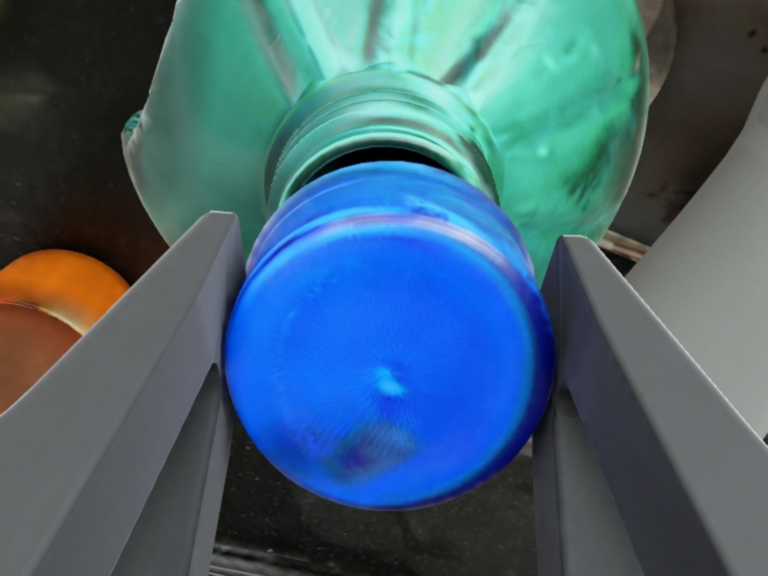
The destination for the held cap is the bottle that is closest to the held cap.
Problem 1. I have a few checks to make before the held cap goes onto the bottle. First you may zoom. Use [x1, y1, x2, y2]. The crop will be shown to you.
[120, 70, 590, 540]
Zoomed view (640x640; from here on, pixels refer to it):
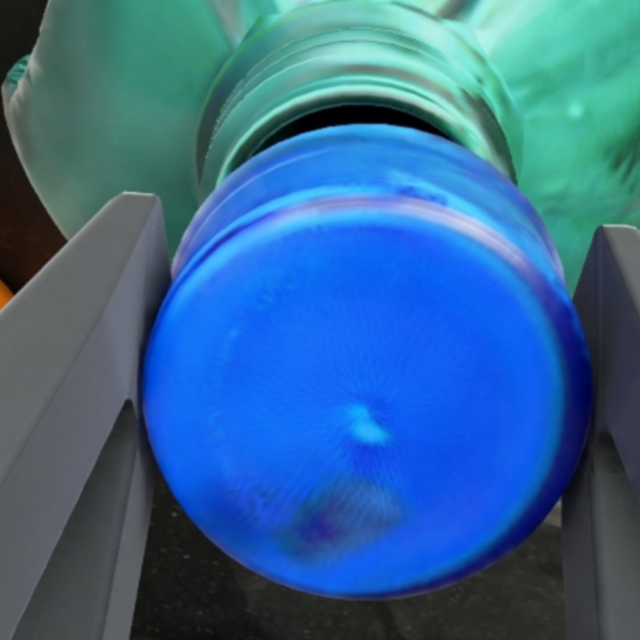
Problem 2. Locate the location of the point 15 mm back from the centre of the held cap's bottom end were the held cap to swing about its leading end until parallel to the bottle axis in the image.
(368, 411)
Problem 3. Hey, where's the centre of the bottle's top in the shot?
(358, 235)
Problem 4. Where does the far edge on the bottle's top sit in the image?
(360, 365)
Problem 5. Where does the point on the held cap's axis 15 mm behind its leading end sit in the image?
(367, 384)
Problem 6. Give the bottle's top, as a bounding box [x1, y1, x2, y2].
[209, 89, 508, 363]
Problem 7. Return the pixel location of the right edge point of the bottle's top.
(509, 234)
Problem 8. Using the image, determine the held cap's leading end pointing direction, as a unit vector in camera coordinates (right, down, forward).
[0.00, -0.31, 0.95]
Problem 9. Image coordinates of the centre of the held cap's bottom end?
(366, 318)
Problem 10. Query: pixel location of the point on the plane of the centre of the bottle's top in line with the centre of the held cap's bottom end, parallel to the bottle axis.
(366, 290)
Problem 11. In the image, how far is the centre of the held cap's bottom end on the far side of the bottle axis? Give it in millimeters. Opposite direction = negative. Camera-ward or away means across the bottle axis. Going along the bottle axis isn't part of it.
5.6
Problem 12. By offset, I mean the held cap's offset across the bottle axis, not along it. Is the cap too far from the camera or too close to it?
Too far from the camera, by 5.6 mm.
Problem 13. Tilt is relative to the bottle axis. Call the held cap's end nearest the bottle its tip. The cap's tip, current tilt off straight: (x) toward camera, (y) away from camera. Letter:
y
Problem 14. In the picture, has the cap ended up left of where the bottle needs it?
No
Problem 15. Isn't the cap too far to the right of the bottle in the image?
Yes
